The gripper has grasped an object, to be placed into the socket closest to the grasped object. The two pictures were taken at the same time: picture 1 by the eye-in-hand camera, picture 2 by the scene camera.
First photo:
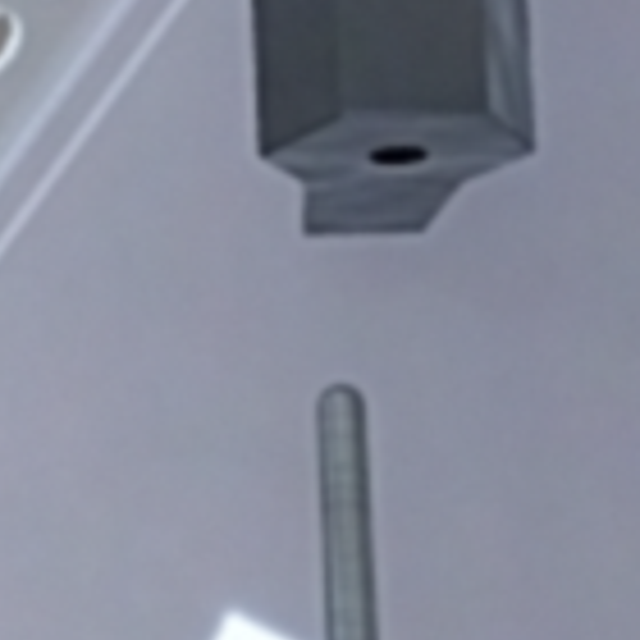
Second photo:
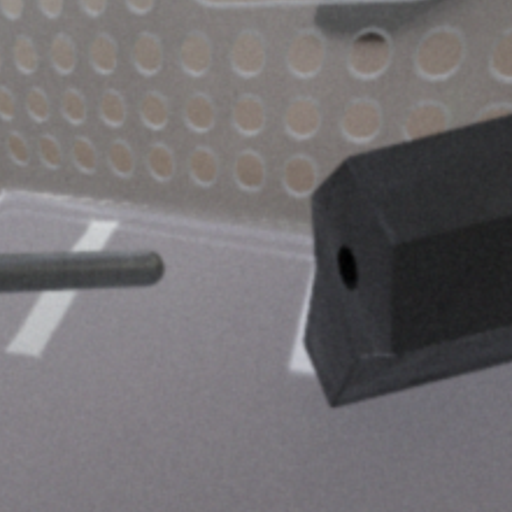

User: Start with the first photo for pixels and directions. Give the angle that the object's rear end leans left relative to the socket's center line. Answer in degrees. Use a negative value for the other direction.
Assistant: -1
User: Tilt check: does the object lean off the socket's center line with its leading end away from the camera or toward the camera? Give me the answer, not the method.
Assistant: away
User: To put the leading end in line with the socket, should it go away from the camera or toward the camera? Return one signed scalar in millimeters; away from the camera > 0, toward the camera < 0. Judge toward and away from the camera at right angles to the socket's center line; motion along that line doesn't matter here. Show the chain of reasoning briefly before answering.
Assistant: The first photo: leading end at (340, 386), socket at (398, 156)
The second photo: leading end at (163, 267), socket at (347, 268)
Let g be the gap along the axis, d the offset away from the first photo's camera, and s the offset to the right in the first photo
s ≈ -6.9 mm
In the first photo it looks 22.0 mm out along the axis: 0.96 g + 0.29 d + 0.01 s = 22.0
In the second photo it looks -6.4 mm across the axis (down is positive): 0.67 d + 0.74 s = -6.4
Solving: g = 23.6 mm, d = -1.9 mm
So: 1.9
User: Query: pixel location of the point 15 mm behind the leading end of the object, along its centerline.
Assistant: (346, 524)
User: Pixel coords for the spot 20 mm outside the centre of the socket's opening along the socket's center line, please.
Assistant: (407, 349)
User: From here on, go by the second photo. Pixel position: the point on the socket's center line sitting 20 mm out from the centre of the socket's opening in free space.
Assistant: (203, 305)
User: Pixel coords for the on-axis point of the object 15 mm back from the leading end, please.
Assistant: (54, 271)
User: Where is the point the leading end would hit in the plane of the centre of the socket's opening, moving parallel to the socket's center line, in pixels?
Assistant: (329, 224)
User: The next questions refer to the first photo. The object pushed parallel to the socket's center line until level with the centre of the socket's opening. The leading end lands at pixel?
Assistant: (329, 154)
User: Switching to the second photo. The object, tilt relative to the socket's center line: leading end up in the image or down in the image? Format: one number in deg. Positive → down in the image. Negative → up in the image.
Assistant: 11
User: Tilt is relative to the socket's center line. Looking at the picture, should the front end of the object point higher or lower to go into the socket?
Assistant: higher
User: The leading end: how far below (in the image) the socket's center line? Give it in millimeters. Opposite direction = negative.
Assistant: -6.3
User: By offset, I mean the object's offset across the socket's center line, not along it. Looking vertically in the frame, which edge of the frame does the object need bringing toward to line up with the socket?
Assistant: The bottom edge
